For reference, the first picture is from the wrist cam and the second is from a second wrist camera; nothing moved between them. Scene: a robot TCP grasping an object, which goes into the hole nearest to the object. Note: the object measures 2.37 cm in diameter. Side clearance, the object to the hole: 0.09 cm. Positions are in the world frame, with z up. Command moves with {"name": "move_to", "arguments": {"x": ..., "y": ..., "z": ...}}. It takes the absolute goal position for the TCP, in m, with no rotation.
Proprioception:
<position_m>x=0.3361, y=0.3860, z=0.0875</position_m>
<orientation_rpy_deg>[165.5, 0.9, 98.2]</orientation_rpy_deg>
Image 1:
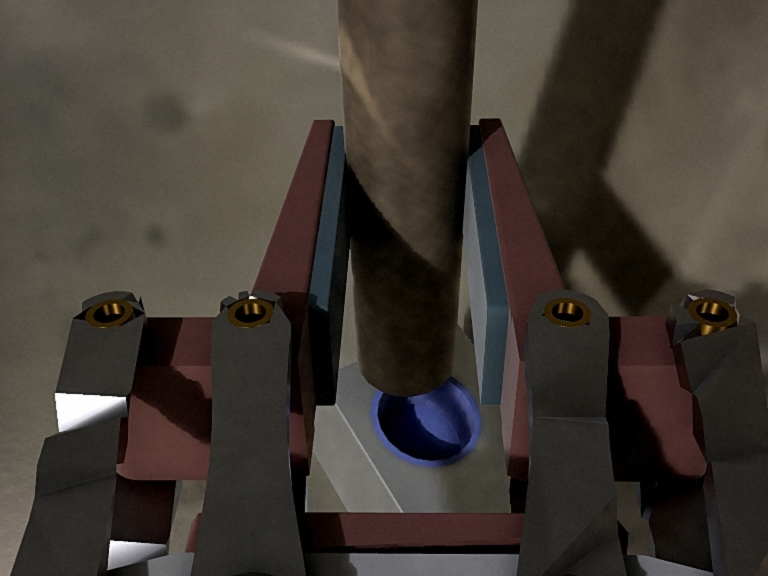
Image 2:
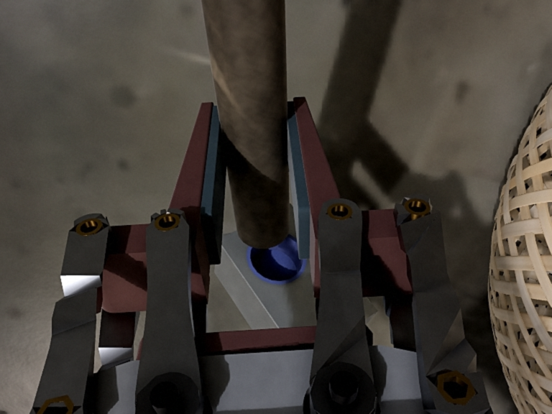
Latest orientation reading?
[165.5, 0.9, 98.2]
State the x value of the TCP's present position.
0.3361 m
